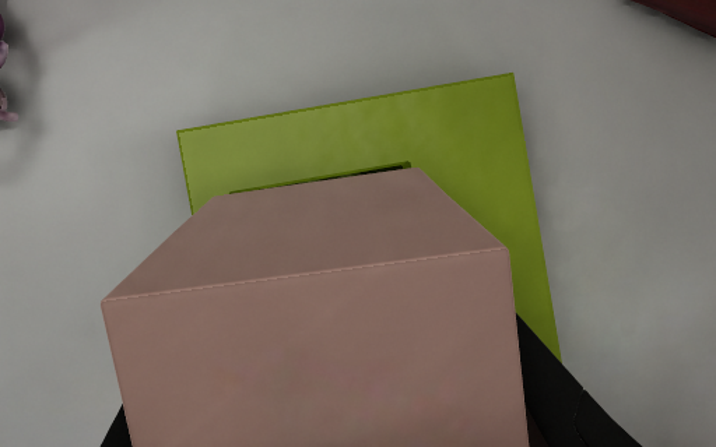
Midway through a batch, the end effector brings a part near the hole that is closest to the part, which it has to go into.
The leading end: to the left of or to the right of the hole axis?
Left

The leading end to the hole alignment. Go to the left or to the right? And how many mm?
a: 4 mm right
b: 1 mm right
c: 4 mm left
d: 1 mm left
b

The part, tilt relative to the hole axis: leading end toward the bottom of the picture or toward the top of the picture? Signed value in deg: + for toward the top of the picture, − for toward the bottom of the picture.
+9

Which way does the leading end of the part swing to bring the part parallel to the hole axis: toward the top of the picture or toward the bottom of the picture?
Down

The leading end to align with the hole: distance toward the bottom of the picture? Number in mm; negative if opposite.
-2

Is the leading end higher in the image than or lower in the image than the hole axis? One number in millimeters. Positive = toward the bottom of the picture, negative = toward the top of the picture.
+2

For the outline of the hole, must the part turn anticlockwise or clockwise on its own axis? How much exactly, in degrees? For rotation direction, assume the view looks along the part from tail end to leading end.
Anticlockwise, 2 deg

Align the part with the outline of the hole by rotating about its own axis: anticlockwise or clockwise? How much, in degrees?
Anticlockwise, 2 deg

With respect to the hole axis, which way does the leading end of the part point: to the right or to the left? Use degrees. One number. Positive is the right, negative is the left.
-1

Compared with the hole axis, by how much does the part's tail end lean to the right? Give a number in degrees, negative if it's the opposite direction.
+1
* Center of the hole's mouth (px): (335, 264)
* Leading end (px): (331, 279)
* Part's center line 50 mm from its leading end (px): (332, 337)
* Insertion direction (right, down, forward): [-0.03, -0.03, 1.00]
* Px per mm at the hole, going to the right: 3.0

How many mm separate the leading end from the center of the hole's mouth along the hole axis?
Hard to tell when looking along the axis: about 15 to 41 mm. A look from the side would settle it.
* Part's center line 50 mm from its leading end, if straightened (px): (329, 304)
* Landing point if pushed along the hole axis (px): (332, 269)
